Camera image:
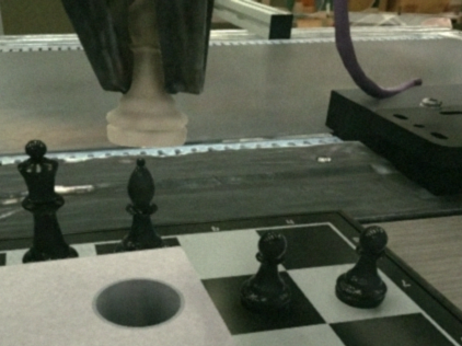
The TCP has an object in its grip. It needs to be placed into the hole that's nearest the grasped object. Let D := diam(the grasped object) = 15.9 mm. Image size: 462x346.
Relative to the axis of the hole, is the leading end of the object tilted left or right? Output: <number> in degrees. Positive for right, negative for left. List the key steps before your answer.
Leading end at (146, 141)
20 mm back along its center line: (149, 27)
If it were straight, that would be at (145, 28)
The difference has a component of 4.2 px right
At about 5.57 px/mm, that's 4.2 / 5.57 = 0.8 mm
Its top leans asin(0.8 / 20) = 2° that way, so its leading end points left
=> -2

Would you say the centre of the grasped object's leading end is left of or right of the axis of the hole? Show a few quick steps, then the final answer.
Leading end at (146, 141), hole at (138, 301)
Gap along the axis ≈ 31.9 mm
Pushed straight in, it lands at (148, 278)
Its miss has a component of 10.7 px right
Scale that way ≈ 4.42 px/mm
Offset = 10.7 / 4.42 = 2.4 mm
=> Right

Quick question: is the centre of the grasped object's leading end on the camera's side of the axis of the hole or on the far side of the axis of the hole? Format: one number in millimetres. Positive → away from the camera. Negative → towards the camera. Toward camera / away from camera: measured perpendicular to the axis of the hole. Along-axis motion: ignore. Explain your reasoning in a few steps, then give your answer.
Leading end at (146, 141), hole at (138, 301)
Gap along the axis ≈ 31.9 mm
Pushed straight in, it lands at (148, 278)
Its miss has a component of 23.2 px away from the camera
Scale that way ≈ 2.4 px/mm
Offset = 23.2 / 2.4 = 9.7 mm
=> 9.7

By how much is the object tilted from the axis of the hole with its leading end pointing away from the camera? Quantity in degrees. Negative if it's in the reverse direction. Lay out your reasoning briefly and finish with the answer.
If it were straight, the object would be seen about 72° from end-on
It's seen about 82° from end-on
Its top leans 82 - 72 = 10° away from the camera, so its leading end points towards the camera
=> -10
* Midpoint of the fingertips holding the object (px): (143, 85)
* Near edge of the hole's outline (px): (138, 327)
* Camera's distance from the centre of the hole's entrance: 11.7 cm
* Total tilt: 10°
